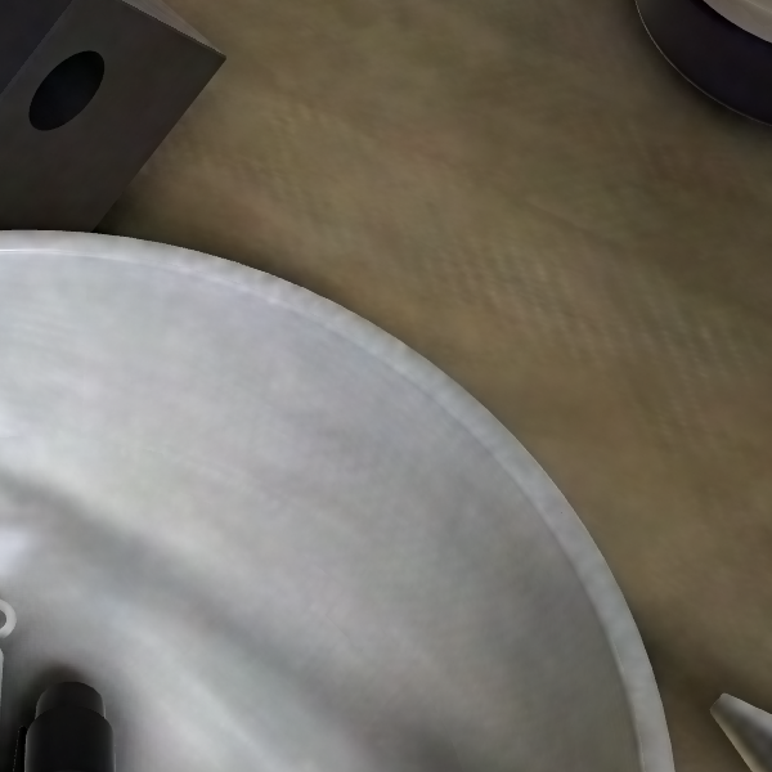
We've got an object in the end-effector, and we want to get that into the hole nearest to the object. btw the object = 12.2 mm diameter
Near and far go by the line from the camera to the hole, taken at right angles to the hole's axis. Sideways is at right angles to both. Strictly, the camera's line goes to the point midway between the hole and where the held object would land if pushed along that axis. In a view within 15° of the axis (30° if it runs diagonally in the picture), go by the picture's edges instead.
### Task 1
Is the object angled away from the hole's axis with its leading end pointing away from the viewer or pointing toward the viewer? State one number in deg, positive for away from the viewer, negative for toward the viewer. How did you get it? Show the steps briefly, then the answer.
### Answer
If it were straight, the object would be seen about 80° from end-on
It's seen about 91° from end-on
Its back end leans 91 - 80 = 11° away from the viewer, so its leading end points toward the viewer
Final answer: -11
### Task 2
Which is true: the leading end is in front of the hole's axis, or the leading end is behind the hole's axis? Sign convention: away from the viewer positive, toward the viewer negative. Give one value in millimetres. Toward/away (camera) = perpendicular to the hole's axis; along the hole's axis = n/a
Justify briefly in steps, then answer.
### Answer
Leading end at (716, 701), hole at (67, 91)
Gap along the axis ≈ 117.9 mm
Pushed straight in, it lands at (64, 103)
Its miss has a component of 7.0 px away from the viewer
Scale that way ≈ 3.63 px/mm
Offset = 7.0 / 3.63 = 1.9 mm
Final answer: 1.9
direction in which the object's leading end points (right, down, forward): [-0.74, -0.61, 0.29]
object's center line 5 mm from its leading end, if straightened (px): (749, 731)
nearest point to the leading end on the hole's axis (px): (722, 689)
